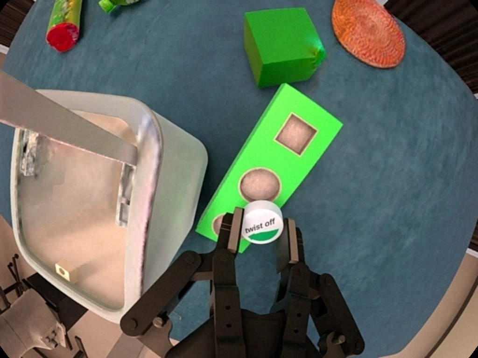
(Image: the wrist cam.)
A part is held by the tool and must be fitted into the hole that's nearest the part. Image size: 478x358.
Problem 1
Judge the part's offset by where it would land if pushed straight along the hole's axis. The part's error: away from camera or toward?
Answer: Away from the camera.
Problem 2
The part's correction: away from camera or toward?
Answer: Toward the camera.
